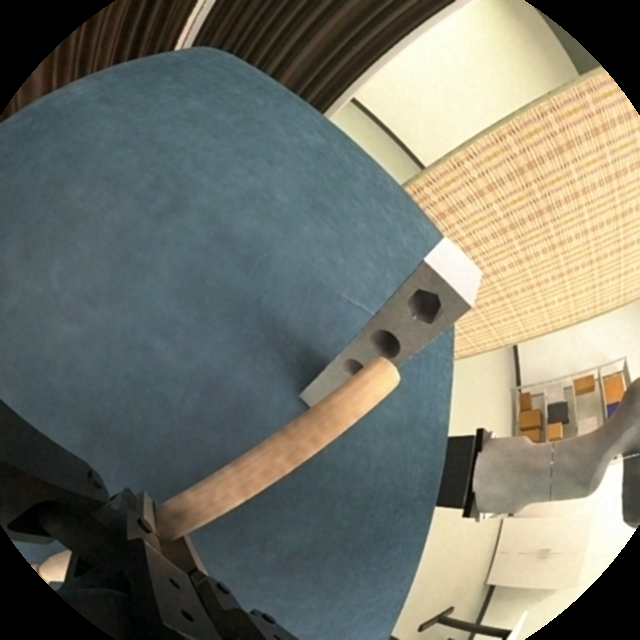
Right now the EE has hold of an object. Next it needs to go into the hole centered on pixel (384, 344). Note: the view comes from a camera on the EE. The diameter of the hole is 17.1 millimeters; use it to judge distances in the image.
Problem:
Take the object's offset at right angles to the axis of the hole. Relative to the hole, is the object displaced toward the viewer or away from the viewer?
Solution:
Toward the viewer

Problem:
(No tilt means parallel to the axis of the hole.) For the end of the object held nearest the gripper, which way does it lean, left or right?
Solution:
left

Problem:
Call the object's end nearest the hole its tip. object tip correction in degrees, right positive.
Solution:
-12

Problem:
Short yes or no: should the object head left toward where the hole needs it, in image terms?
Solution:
Yes

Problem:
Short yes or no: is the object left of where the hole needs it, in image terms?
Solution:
No

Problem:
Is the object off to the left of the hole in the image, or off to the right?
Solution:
It's off to the right.

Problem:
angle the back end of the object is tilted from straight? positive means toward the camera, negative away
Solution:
-18°

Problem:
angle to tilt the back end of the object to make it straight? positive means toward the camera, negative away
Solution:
+18°
